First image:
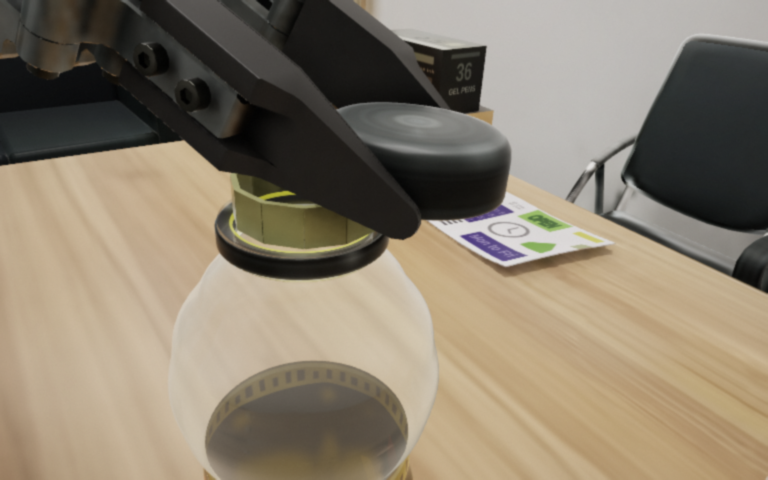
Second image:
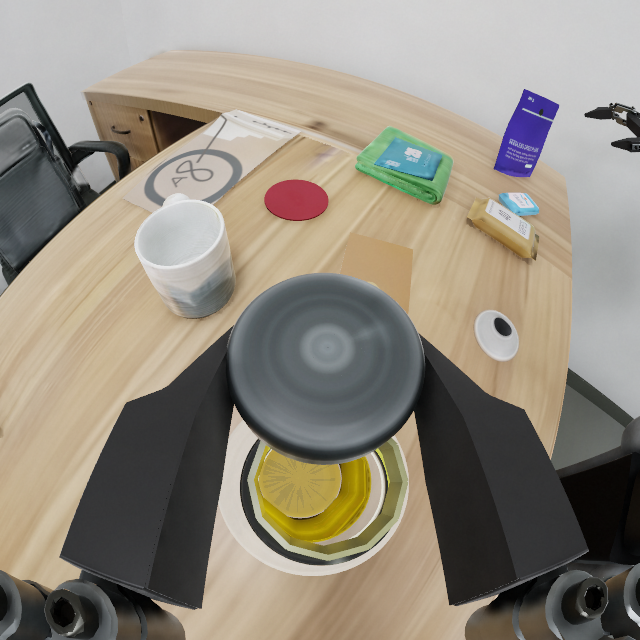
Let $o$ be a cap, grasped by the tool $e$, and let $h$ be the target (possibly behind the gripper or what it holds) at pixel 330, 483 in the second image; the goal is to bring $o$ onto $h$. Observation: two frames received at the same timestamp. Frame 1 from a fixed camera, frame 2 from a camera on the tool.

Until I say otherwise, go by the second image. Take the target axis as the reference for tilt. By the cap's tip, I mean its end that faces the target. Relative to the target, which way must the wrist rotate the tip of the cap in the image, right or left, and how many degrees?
Left, 3 degrees

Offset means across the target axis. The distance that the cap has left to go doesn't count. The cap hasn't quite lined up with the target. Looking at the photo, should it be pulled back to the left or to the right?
It should be pulled back to the right.

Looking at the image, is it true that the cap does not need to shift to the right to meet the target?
No

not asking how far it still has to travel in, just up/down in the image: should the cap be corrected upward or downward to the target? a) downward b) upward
a

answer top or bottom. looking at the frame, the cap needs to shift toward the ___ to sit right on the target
bottom

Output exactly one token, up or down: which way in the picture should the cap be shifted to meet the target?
down

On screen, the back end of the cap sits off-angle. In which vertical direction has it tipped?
Up
